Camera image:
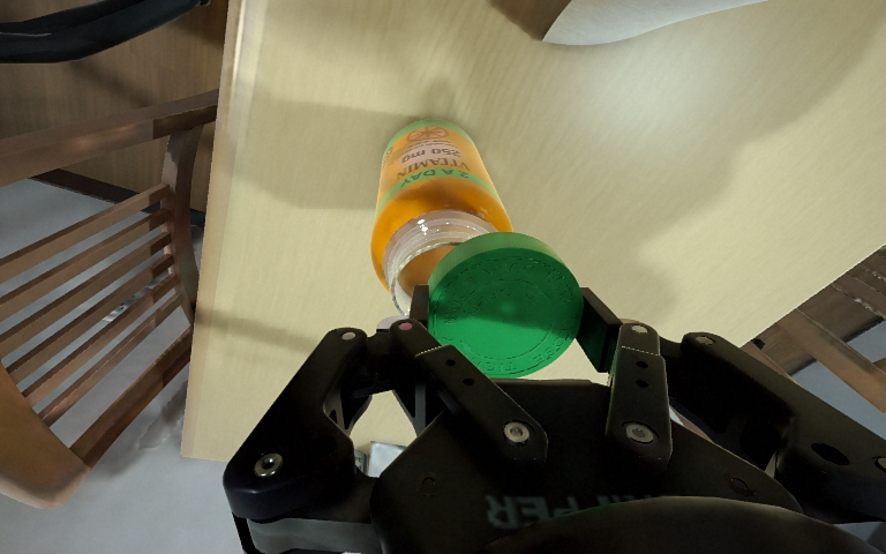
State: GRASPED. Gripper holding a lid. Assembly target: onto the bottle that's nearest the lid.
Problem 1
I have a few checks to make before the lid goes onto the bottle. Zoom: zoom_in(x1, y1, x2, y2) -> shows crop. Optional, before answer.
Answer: zoom_in(260, 110, 640, 490)
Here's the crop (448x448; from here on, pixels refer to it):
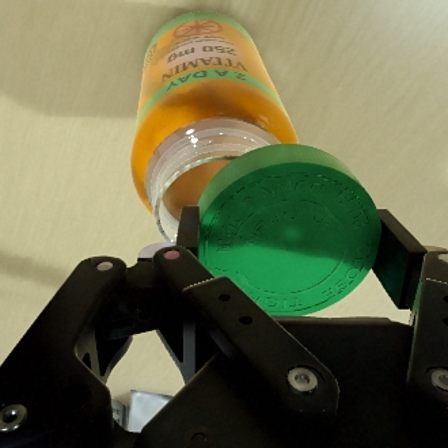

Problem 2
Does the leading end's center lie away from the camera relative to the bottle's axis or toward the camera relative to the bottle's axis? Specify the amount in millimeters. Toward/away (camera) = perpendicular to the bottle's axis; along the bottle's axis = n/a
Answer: Toward, 1.8 mm

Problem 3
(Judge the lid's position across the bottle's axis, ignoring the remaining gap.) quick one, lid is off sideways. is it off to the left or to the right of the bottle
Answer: to the right

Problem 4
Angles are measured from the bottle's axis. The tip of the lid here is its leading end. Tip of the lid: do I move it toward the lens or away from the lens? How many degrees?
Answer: Toward the lens, 11°

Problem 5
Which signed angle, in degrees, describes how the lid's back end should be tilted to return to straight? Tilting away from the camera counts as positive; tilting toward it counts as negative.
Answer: +11°
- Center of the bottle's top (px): (223, 214)
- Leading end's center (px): (280, 224)
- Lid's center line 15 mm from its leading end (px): (286, 244)
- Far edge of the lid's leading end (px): (293, 288)
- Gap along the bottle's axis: 16.8 mm
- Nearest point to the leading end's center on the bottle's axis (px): (227, 239)
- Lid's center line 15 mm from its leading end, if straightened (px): (288, 250)
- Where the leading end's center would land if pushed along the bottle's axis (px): (271, 199)
